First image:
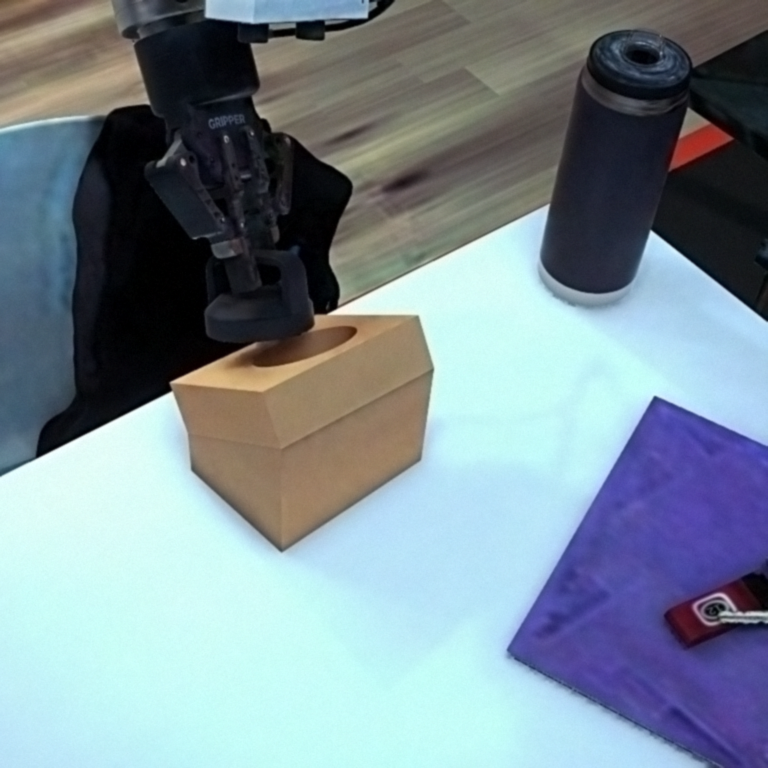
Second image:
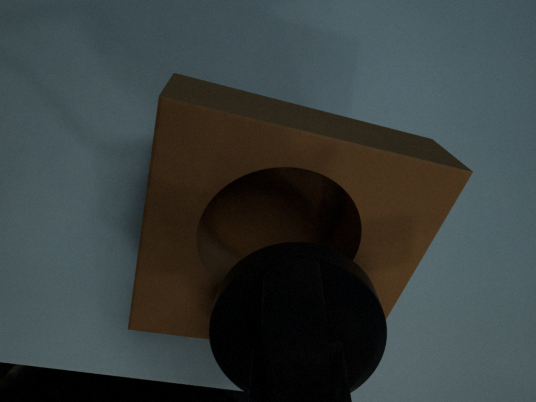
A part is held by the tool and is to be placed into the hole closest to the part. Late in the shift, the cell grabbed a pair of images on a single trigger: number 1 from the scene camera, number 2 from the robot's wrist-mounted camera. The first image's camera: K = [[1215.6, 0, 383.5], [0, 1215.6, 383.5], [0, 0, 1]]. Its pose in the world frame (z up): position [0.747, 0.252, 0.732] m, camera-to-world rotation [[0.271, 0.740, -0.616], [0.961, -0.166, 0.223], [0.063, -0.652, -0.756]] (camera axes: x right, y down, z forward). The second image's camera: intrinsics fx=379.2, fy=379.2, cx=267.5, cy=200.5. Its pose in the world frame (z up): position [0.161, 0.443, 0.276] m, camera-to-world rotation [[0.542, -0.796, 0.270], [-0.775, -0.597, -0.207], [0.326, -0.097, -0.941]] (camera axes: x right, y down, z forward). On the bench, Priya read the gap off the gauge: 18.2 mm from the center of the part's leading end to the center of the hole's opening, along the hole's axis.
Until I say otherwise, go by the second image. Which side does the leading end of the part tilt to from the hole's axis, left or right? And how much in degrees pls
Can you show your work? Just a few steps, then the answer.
Leading end at (295, 316)
30 mm back along its center line: (298, 364)
If it were straight, that would be at (306, 374)
The difference has a component of 6.6 px left
At about 2.58 px/mm, that's 6.6 / 2.58 = 2.6 mm
Its back end leans asin(2.6 / 30) = 5° that way, so its leading end points right
Answer: 5° right
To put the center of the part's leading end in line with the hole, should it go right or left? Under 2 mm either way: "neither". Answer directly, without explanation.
neither
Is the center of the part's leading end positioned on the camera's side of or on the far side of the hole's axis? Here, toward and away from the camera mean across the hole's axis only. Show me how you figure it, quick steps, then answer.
The second image: leading end at (295, 316), hole at (279, 242)
The first image: leading end at (260, 328), hole at (304, 346)
Let g be the gap along the axis, d the offset away from the second image's camera, and s the offset to the right in the second image
s ≈ 1.3 mm
In the second image it looks 34.5 mm out along the axis: 0.6 g + 0.8 d = 34.5
In the first image it looks 21.2 mm out along the axis: 0.97 g + 0.13 d - 0.18 s = 21.2
Solving: g = 18.1 mm, d = 29.5 mm
Answer: Far side
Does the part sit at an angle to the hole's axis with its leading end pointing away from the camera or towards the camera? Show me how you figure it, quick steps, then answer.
If it were straight, the part would be seen about 48° from end-on
It's seen about 36° from end-on
Its back end leans 48 - 36 = 12° towards the camera, so its leading end points away from the camera
Answer: Away
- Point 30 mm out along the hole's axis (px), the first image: (291, 305)
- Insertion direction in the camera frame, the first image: [0.28, 0.92, 0.27]
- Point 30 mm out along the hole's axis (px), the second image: (287, 287)
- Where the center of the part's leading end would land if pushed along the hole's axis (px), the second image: (290, 288)
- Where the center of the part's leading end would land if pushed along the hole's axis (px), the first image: (268, 352)
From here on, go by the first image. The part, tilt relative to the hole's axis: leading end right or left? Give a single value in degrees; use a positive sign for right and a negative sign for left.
-12
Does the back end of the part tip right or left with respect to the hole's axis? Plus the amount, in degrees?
12° right
